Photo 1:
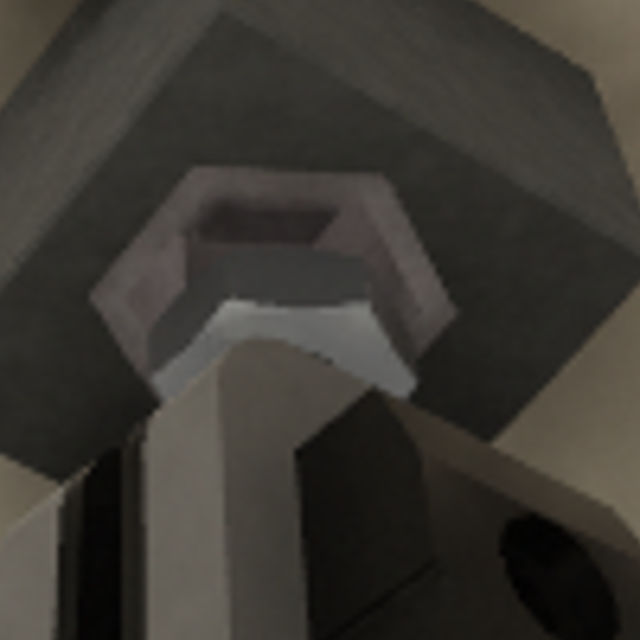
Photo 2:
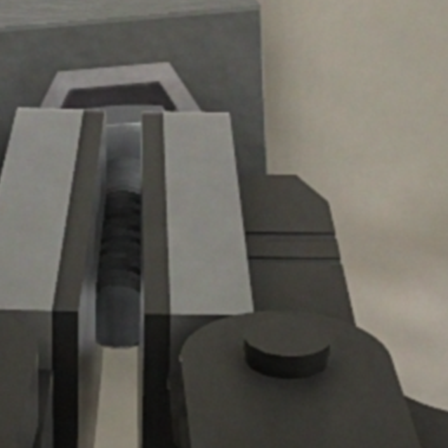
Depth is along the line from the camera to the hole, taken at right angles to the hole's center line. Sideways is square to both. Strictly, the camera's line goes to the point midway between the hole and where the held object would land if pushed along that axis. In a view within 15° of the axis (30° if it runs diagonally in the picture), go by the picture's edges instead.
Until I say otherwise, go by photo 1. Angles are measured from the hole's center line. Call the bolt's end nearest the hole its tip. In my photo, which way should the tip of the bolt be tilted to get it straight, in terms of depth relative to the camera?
Away from the camera
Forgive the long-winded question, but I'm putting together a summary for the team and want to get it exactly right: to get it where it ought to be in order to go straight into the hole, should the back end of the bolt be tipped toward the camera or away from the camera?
Toward
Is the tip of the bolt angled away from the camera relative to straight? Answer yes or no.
no
